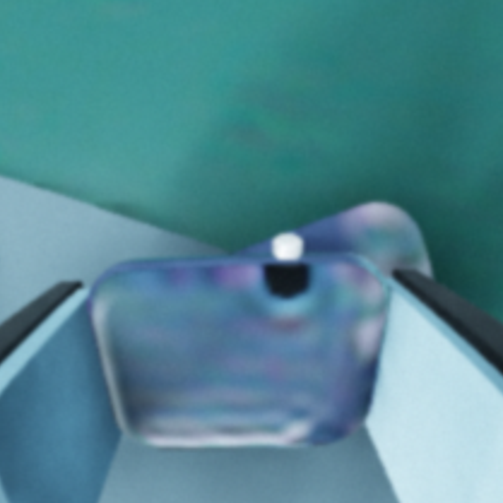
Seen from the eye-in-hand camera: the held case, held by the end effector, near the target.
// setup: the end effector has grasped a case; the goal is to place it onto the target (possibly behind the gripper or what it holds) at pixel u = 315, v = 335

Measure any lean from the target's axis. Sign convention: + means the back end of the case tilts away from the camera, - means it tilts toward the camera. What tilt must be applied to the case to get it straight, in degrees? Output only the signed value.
-5

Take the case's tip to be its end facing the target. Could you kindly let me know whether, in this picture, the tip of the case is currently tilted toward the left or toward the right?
The tip is tilted toward the left.

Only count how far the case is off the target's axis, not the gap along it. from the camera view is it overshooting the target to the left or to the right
to the left
